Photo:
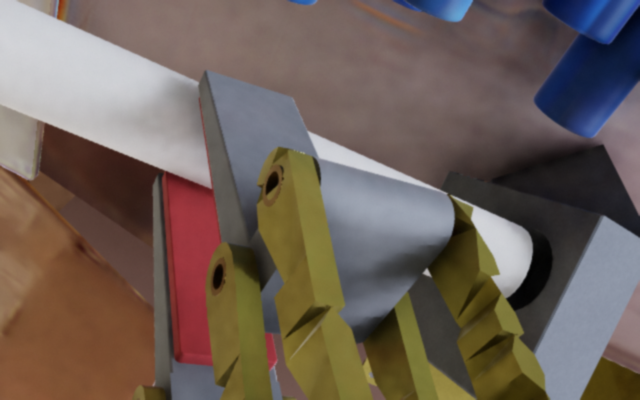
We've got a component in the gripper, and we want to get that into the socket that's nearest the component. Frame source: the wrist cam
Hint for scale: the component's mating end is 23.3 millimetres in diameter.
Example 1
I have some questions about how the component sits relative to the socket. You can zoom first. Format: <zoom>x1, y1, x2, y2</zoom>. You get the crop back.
<zoom>450, 200, 600, 350</zoom>
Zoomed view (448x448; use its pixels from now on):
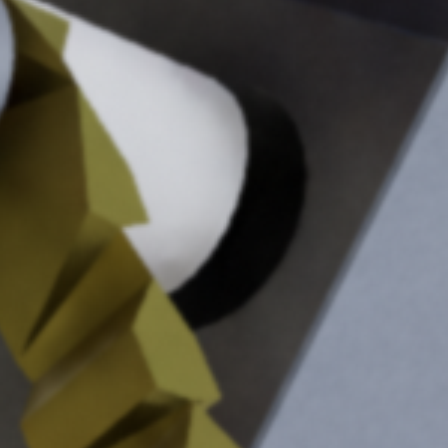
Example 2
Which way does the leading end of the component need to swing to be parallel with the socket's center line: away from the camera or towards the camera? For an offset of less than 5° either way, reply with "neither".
away
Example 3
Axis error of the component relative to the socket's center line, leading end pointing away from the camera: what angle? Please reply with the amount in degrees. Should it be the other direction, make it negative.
-10.7
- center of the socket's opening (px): (193, 204)
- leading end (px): (170, 191)
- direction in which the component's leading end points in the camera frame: [0.89, 0.37, 0.28]
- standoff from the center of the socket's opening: 2.9 mm
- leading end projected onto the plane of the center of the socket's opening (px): (190, 201)
